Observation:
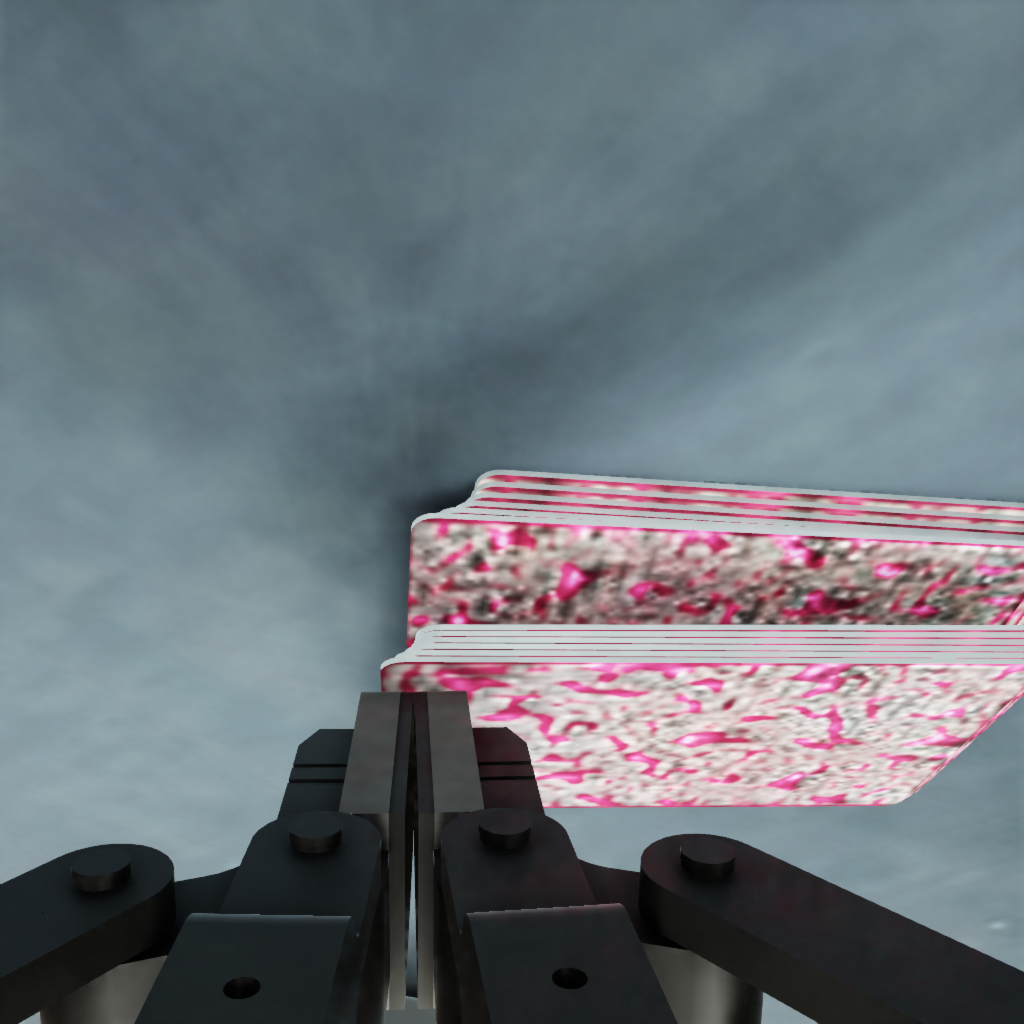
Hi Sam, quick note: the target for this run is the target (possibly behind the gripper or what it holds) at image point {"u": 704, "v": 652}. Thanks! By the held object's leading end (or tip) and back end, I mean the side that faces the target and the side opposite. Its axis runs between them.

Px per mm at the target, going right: 6.7
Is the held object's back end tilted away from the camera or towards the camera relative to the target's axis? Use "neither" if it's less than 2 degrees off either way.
Away
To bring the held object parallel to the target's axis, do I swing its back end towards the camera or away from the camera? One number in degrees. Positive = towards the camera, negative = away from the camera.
7
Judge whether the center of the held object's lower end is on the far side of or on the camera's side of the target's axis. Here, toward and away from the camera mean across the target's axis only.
Far side
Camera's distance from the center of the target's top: 18.4 cm
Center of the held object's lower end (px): [707, 712]
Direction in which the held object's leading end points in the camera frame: [-0.03, -0.85, 0.53]
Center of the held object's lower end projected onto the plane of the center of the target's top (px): [701, 669]
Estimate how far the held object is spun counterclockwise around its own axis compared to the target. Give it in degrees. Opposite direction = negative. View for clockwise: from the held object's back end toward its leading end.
2
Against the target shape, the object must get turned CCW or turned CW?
CW
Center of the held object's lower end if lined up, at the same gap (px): [710, 695]
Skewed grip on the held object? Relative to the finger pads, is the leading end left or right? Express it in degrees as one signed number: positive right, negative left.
1
